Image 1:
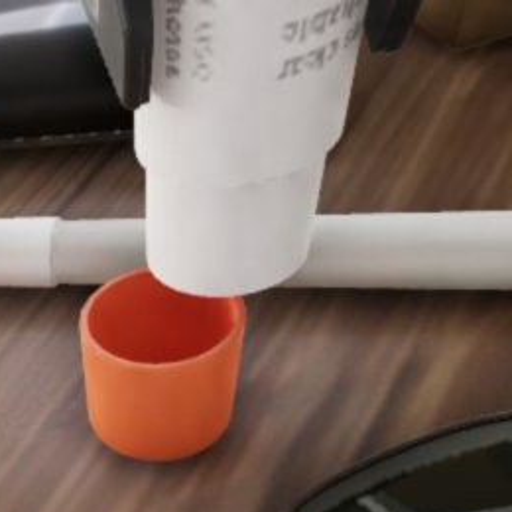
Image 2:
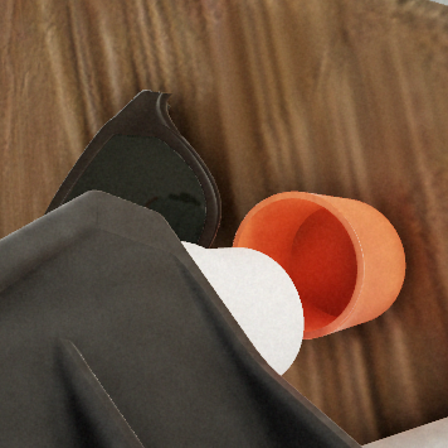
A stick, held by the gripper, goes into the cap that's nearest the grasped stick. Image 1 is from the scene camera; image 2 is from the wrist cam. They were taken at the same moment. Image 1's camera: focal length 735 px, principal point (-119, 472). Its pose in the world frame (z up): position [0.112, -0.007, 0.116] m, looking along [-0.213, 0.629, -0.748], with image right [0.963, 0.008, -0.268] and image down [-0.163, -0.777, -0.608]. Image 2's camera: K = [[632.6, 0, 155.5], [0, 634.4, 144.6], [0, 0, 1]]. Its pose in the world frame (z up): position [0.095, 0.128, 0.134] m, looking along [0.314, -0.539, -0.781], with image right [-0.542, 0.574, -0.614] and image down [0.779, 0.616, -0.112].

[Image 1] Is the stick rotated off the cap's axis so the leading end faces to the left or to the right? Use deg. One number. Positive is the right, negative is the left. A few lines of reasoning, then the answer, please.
Leading end at (224, 249)
30 mm back along its center line: (240, 55)
If it were straight, that would be at (243, 57)
The difference has a component of 2.5 px to the left
At about 8.6 px/mm, that's 2.5 / 8.6 = 0.3 mm
Its back end leans asin(0.3 / 30) = 1° that way, so its leading end points to the right
Answer: 1
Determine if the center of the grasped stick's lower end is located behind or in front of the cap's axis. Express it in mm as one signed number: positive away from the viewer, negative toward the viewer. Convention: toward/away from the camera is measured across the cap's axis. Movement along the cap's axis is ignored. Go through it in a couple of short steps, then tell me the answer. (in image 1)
Image 1: leading end at (224, 249), cap at (159, 314)
Image 2: leading end at (240, 315), cap at (292, 264)
Let g be the gap along the axis, d the offset away from image 1's camera, and s the offset to the right in image 1
s ≈ 9.4 mm
In image 1 it looks 9.6 mm out along the axis: 0.75 g + 0.66 d - 0.03 s = 9.6
In image 2 it looks 8.1 mm across the axis (down is positive): 0.9 d + 0.43 s = 8.1
Solving: g = 9.2 mm, d = 4.5 mm
Answer: 4.5
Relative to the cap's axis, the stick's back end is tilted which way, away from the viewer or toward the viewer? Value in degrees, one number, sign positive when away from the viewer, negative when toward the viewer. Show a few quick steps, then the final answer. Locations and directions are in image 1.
If it were straight, the stick would be seen about 53° from end-on
It's seen about 54° from end-on
Its back end leans 54 - 53 = 1° away from the viewer, so its leading end points toward the viewer
Answer: 1
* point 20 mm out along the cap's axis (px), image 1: (161, 212)
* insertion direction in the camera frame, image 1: [0.27, 0.61, 0.75]
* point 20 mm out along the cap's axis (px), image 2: (236, 268)
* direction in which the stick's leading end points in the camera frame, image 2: [0.60, 0.10, 0.80]
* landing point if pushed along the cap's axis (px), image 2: (265, 310)
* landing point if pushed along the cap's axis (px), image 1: (220, 294)
